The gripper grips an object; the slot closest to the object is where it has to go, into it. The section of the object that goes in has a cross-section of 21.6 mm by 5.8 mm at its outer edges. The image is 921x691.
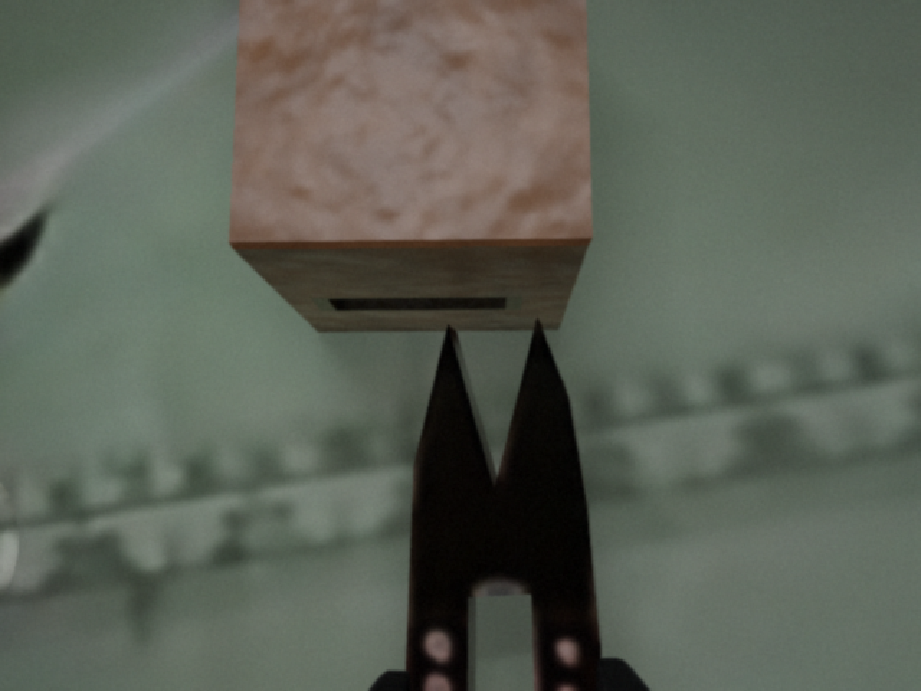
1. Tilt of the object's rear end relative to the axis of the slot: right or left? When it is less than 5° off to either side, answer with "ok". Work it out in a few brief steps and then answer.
Leading end at [496, 322]
30 mm back along its center line: [500, 567]
If it were straight, that would be at [498, 568]
The difference has a component of 2.4 px right
At about 8.31 px/mm, that's 2.4 / 8.31 = 0.3 mm
Its rear end leans asin(0.3 / 30) = 1° that way, so its leading end points left
=> ok
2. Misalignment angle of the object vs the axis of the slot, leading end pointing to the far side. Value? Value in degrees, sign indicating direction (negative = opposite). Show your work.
Leading end at [496, 322]
30 mm back along its center line: [500, 567]
If it were straight, that would be at [498, 568]
The difference has a component of 0.5 px to the far side
At about 0.68 px/mm, that's 0.5 / 0.68 = 0.7 mm
Its rear end leans asin(0.7 / 30) = 1° that way, so its leading end points to the near side
=> -1
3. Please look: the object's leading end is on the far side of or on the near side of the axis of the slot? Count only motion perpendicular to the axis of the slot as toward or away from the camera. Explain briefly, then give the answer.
Leading end at [496, 322], slot at [418, 303]
Gap along the axis ≈ 3.1 mm
Pushed straight in, it lands at [496, 298]
Its miss has a component of 5.1 px to the near side
Scale that way ≈ 1.73 px/mm
Offset = 5.1 / 1.73 = 2.9 mm
=> Near side
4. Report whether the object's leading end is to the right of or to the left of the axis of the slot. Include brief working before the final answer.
Leading end at [496, 322], slot at [418, 303]
Gap along the axis ≈ 3.1 mm
Pushed straight in, it lands at [496, 298]
Its miss has a component of 77.6 px right
Scale that way ≈ 7.82 px/mm
Offset = 77.6 / 7.82 = 9.9 mm
=> Right
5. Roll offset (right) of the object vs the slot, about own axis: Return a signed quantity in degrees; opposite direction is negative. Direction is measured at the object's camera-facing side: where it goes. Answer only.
-8
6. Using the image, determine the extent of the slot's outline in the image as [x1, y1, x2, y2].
[327, 297, 506, 310]
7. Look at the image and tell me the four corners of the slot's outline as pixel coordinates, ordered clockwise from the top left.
[327, 299], [506, 297], [505, 308], [336, 310]
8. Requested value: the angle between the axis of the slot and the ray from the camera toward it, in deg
77°
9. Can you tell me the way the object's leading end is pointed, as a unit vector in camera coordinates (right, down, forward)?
[-0.01, -0.99, 0.15]
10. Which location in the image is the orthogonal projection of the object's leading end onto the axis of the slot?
[418, 327]
